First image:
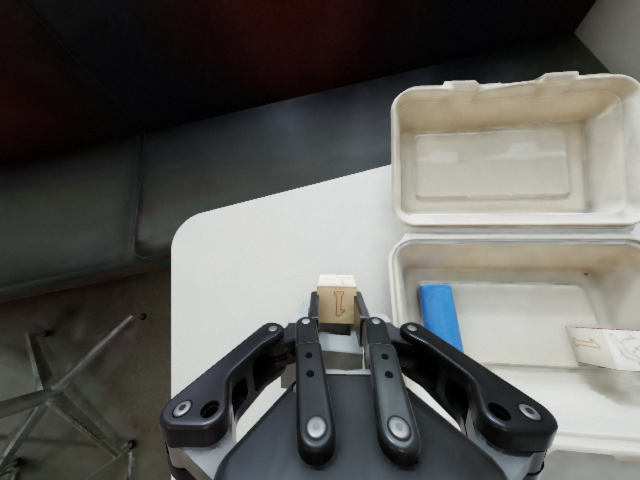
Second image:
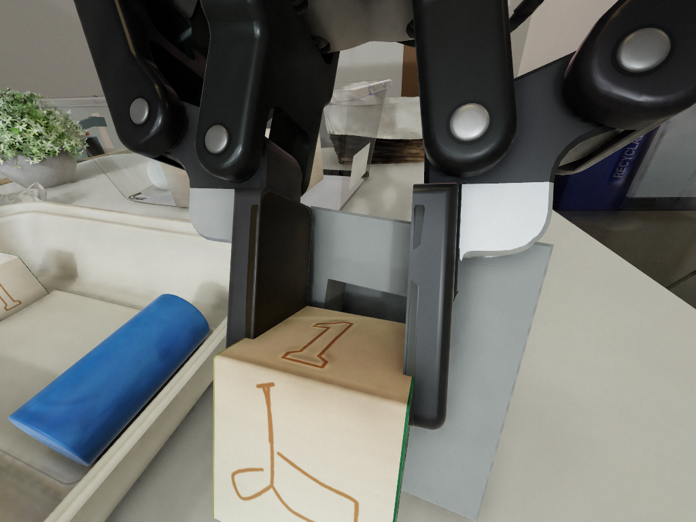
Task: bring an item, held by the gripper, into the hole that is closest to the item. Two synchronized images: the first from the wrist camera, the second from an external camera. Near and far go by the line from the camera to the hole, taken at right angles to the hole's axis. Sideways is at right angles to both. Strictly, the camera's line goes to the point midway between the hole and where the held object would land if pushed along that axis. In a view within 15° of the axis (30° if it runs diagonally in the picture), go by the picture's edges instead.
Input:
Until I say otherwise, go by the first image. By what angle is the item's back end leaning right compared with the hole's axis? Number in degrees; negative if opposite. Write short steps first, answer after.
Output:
Leading end at (336, 314)
20 mm back along its center line: (336, 291)
If it were straight, that would be at (336, 291)
The difference has a component of 0.0 px left
At about 1.22 px/mm, that's 0.0 / 1.22 = 0.0 mm
Its back end leans asin(0.0 / 20) = 0° that way
Answer: 0
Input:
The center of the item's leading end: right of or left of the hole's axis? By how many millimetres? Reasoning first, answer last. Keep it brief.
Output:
Leading end at (336, 314), hole at (331, 323)
Gap along the axis ≈ 5.3 mm
Pushed straight in, it lands at (336, 320)
Its miss has a component of 4.8 px right
Scale that way ≈ 1.21 px/mm
Offset = 4.8 / 1.21 = 4.0 mm
Answer: Right, 4.0 mm
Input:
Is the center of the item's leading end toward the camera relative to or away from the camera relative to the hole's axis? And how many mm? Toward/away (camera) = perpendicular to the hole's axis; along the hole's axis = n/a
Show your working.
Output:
The first image: leading end at (336, 314), hole at (331, 323)
The second image: leading end at (352, 372), hole at (375, 349)
Let g be the gap along the axis, d the offset away from the first image's camera, and s the offset to the right in the first image
s ≈ 4.0 mm
In the first image it looks 6.8 mm out along the axis: 0.87 g + 0.49 d - 0.01 s = 6.8
In the second image it looks 7.4 mm out along the axis: 0.44 g + 0.84 d + 0.32 s = 7.4
Solving: g = 5.3 mm, d = 4.5 mm
Answer: Away, 4.5 mm
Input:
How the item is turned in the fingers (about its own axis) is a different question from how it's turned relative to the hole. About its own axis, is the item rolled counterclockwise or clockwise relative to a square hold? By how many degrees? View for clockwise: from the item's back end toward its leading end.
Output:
Clockwise, 3°
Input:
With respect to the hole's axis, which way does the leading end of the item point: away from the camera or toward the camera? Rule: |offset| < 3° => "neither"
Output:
neither
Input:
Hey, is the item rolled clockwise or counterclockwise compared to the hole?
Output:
Counterclockwise
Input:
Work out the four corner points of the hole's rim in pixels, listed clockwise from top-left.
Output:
(316, 312), (350, 315), (350, 335), (309, 332)
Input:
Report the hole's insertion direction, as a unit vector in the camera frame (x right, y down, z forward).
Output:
[0.01, 0.99, 0.12]
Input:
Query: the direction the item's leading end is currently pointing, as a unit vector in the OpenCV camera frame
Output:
[0.01, 0.99, 0.11]
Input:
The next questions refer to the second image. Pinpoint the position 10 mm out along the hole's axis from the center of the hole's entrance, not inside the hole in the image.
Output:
(365, 367)
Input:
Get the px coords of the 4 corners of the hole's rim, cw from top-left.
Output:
(328, 278), (450, 306), (424, 423), (312, 385)
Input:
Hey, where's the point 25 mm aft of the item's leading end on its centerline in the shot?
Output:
(309, 448)
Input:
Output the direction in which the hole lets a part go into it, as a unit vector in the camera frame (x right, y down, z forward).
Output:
[0.30, -0.11, 0.95]
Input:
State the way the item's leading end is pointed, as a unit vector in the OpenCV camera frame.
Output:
[0.30, -0.13, 0.95]
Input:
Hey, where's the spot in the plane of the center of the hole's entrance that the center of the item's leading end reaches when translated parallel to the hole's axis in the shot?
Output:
(358, 362)
